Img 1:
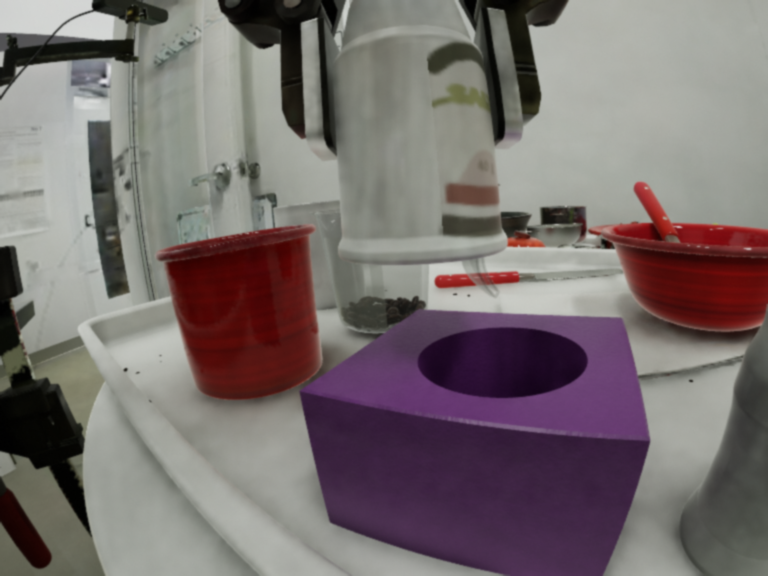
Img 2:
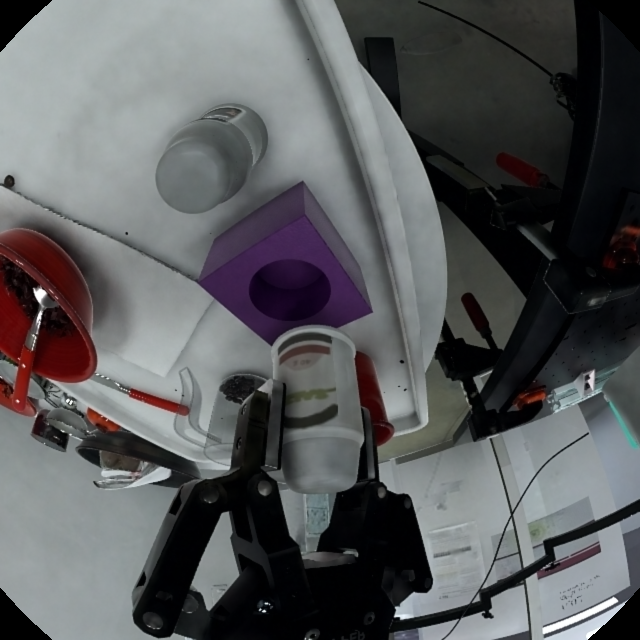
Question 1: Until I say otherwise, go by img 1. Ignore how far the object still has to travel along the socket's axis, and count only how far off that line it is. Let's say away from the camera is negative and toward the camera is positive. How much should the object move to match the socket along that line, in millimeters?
+5 mm
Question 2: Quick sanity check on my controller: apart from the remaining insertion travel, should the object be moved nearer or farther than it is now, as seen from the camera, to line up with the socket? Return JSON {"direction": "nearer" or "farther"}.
{"direction": "nearer"}
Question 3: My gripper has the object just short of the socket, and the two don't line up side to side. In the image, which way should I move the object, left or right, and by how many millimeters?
Right, 20 mm
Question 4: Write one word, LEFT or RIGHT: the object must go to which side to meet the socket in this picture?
RIGHT
